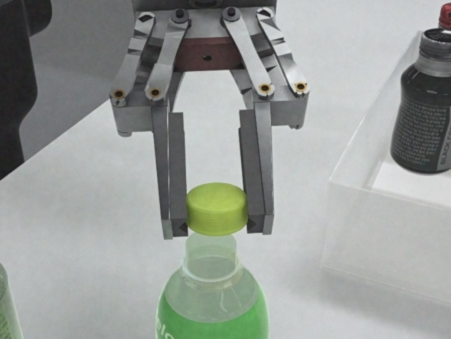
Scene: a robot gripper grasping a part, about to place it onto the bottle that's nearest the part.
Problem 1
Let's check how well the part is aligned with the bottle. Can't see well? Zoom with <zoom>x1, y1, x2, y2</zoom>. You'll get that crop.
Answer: <zoom>140, 190, 250, 300</zoom>
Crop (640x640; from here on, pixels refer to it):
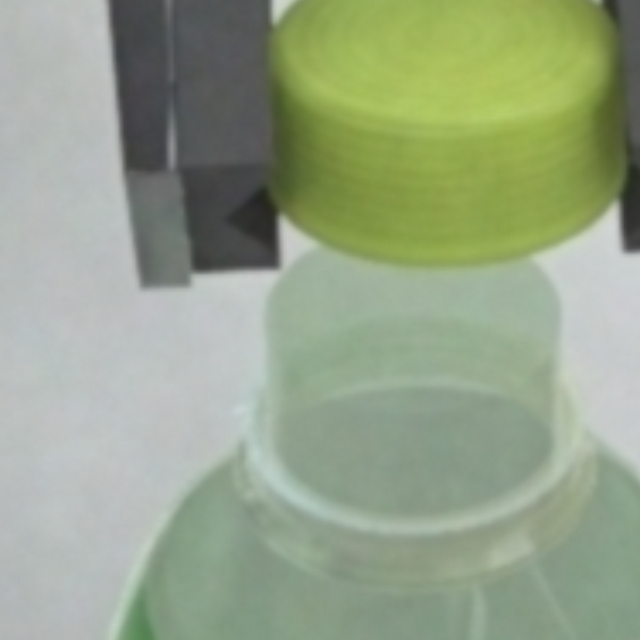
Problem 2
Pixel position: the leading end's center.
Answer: [445, 168]
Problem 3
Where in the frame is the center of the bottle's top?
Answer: [412, 314]
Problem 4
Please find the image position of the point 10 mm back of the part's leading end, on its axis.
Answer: [443, 65]
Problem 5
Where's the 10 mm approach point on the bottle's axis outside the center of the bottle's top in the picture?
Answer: [410, 221]
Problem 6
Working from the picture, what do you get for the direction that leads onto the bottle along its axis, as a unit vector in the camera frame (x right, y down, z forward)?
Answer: [0.00, 0.84, 0.54]
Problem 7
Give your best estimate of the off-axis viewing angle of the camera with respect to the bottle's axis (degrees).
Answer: 50.8
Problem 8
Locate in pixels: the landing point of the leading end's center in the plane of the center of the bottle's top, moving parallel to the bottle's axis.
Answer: [447, 300]
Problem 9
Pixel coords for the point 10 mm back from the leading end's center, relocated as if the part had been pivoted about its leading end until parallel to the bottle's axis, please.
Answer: [444, 71]
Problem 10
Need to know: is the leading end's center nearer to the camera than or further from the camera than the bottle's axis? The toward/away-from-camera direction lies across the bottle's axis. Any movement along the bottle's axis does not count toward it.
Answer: Further
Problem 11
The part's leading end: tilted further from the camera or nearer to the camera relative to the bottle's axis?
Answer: Nearer
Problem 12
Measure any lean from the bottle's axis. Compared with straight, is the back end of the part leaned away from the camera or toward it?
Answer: Away from the camera
